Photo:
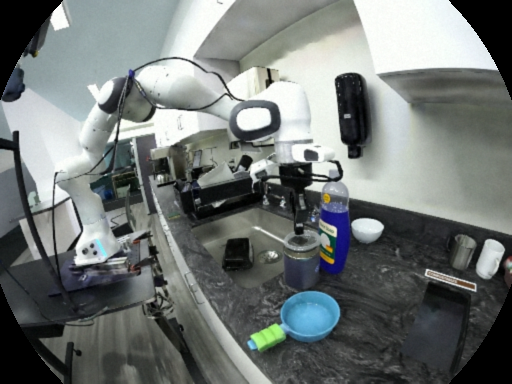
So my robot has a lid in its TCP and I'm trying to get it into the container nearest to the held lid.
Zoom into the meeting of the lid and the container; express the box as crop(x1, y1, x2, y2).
crop(260, 200, 360, 300)
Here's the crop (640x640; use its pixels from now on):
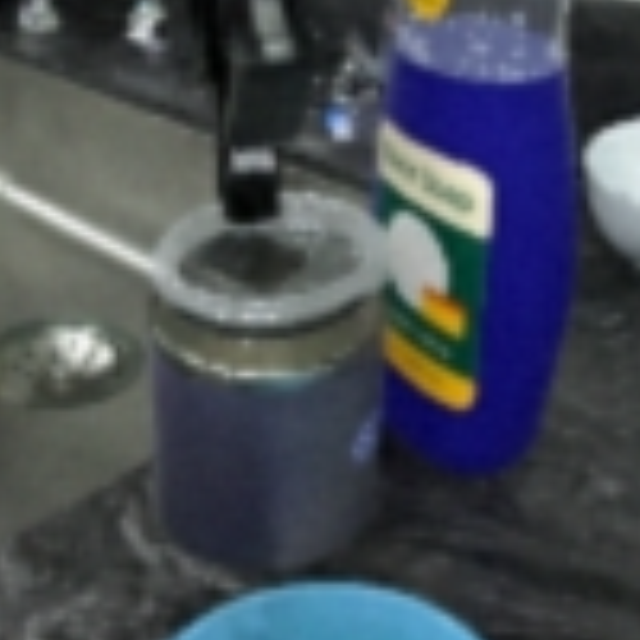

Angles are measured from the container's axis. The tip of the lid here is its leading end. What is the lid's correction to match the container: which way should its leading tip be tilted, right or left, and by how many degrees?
Left, 3 degrees

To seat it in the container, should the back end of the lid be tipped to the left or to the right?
right

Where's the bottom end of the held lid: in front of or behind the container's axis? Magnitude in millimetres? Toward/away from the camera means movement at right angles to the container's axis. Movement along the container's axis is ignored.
Hard to tell from this view: probably between 2.0 mm in front and 17.0 mm behind. A closer look or another angle would help.

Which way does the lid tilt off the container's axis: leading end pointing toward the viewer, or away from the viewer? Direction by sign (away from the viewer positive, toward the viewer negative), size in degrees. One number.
-1

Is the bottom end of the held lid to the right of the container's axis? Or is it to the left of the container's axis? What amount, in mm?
Hard to tell from this view: somewhere between 4.0 mm left and 6.0 mm right. A closer look or another angle would help.
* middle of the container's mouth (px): (268, 304)
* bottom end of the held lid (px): (272, 287)
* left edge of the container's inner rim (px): (156, 305)
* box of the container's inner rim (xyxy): [157, 249, 379, 368]
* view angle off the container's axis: 57 deg
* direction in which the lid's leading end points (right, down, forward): [0.16, 0.96, 0.23]
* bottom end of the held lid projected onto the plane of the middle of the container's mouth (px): (272, 295)
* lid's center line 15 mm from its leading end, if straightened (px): (272, 253)
